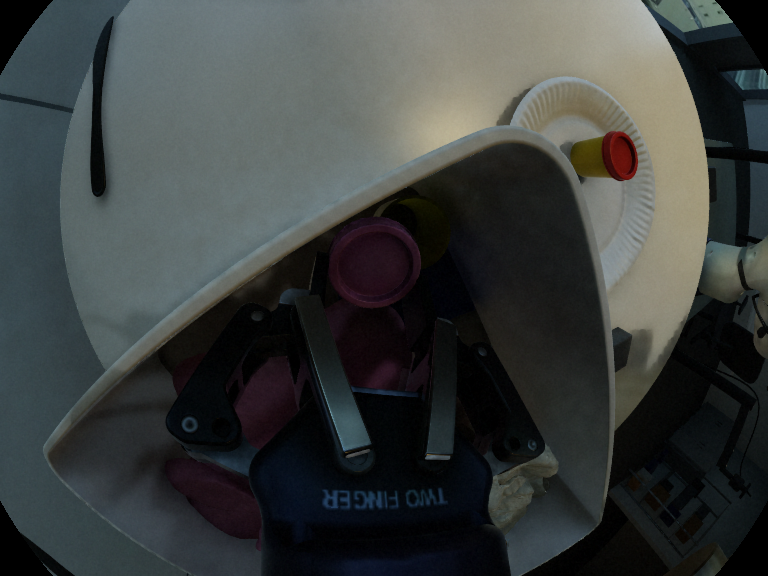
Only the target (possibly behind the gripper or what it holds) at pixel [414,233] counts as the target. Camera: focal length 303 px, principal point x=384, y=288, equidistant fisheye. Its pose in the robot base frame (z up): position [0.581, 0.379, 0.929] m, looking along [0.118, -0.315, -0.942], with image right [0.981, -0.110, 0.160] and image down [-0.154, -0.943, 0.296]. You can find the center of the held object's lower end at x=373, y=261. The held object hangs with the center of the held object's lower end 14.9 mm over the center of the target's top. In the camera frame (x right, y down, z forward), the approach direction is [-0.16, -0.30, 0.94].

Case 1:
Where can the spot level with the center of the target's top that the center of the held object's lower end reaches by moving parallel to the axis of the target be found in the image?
x=369, y=255

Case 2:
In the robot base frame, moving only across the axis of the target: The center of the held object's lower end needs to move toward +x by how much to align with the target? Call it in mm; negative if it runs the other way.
+27.4

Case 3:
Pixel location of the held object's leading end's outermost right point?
x=418, y=259

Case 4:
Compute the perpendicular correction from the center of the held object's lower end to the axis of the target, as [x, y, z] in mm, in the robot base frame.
[27.4, 9.5, 0.0]

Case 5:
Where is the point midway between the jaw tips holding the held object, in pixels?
x=368, y=273

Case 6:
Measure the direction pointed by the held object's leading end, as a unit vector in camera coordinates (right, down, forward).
[-0.16, -0.48, 0.86]

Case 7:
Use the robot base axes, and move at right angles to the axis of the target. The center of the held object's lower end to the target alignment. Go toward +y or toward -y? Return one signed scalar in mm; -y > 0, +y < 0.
-9.5

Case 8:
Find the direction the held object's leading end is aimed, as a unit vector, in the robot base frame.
[0.02, 0.20, -0.98]

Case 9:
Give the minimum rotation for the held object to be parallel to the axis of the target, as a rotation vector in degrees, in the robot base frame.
[-12, 1, 0]

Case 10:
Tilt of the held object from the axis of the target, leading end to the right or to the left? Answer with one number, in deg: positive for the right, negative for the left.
0

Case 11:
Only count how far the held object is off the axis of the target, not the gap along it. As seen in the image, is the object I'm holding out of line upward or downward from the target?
downward

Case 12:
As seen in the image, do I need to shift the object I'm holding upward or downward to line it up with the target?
upward

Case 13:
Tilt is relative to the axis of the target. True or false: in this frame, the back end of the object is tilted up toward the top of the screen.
False

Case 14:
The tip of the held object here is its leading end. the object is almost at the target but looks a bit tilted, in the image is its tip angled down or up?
its tip is angled up.
